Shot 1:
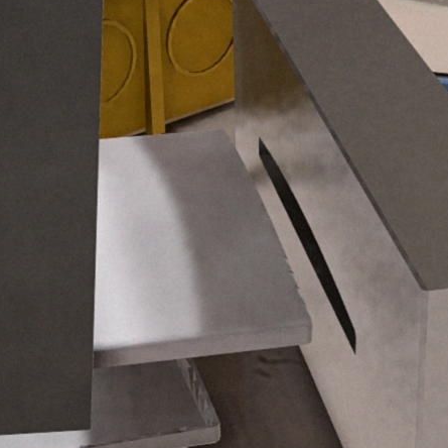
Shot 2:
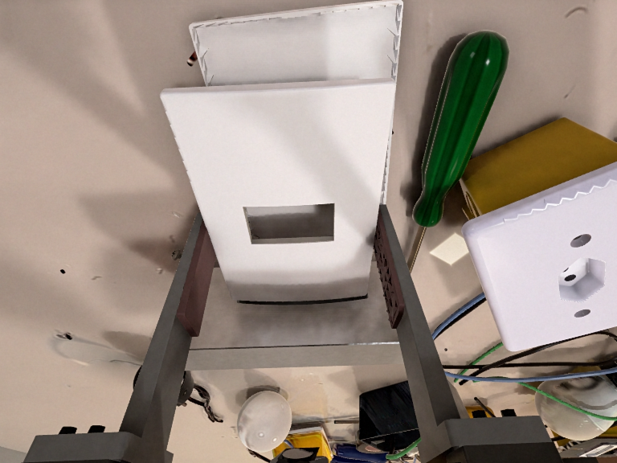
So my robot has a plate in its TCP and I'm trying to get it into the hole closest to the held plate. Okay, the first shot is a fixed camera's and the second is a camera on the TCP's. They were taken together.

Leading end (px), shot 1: (265, 218)
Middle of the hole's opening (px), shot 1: (302, 227)
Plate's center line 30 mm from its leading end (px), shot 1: (108, 233)
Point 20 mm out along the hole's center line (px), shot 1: (200, 239)
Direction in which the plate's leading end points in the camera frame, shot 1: [0.97, -0.10, 0.22]
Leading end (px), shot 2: (298, 297)
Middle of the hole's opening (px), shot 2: (302, 299)
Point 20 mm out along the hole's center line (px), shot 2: (300, 278)
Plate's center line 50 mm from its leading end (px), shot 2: (292, 236)
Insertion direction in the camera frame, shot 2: [0.04, 0.74, 0.67]
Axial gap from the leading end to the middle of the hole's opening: 0.76 cm
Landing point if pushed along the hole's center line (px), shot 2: (299, 304)
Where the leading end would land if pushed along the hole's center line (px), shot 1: (303, 213)

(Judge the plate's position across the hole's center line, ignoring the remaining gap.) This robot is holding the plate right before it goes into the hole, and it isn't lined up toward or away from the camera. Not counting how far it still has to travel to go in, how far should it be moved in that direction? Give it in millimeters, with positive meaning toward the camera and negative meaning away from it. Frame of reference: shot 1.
-3.3 mm

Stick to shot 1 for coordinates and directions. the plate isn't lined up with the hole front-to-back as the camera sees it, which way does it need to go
back, away from the camera

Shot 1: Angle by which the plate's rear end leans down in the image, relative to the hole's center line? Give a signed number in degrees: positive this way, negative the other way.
-0.9

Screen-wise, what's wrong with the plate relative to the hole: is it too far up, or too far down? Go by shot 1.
It's too far up on the screen.

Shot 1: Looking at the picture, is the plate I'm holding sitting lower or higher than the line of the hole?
higher
